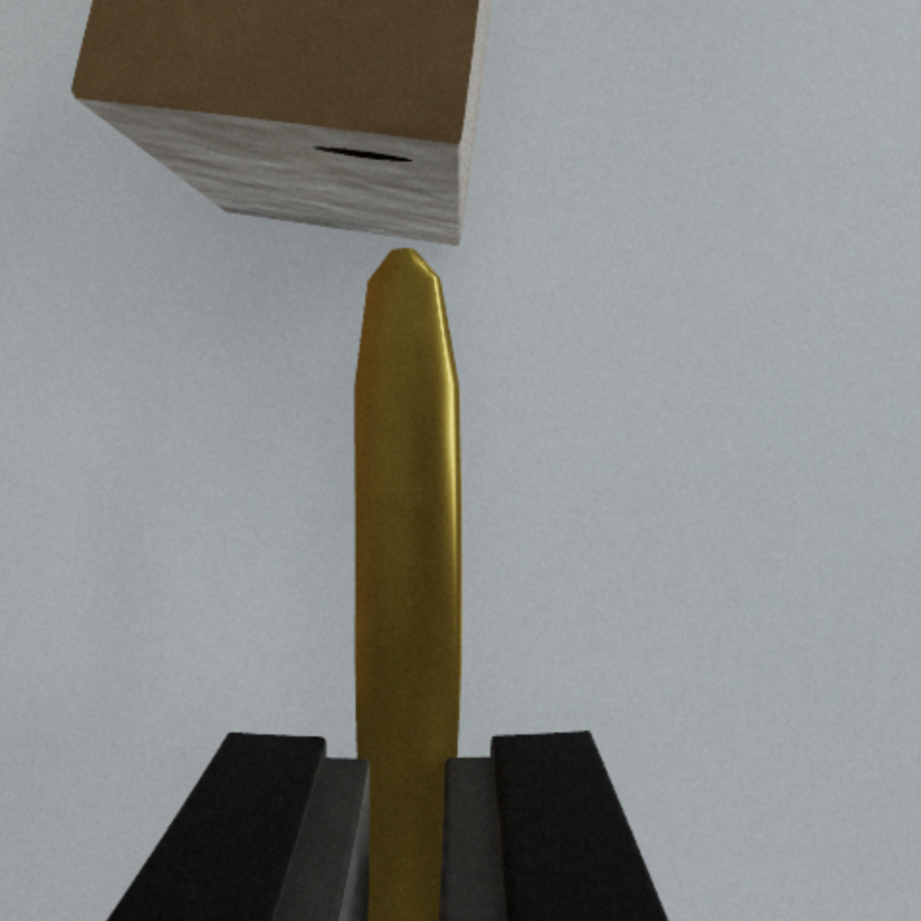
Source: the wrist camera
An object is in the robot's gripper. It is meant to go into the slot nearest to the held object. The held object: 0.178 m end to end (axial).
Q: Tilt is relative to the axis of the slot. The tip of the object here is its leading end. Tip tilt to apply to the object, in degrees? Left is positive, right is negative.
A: -10.7°

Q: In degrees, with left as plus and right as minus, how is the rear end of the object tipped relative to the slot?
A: -10.7°

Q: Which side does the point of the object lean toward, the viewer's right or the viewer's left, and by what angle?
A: The viewer's left, 10.7°

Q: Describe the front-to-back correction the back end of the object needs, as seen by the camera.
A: Leaning away from the camera

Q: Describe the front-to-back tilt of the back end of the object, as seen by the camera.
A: Leaning toward the camera

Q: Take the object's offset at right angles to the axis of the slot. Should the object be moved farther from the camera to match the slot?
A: Yes

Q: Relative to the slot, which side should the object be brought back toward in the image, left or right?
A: Left

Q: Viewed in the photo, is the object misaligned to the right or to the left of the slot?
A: Right
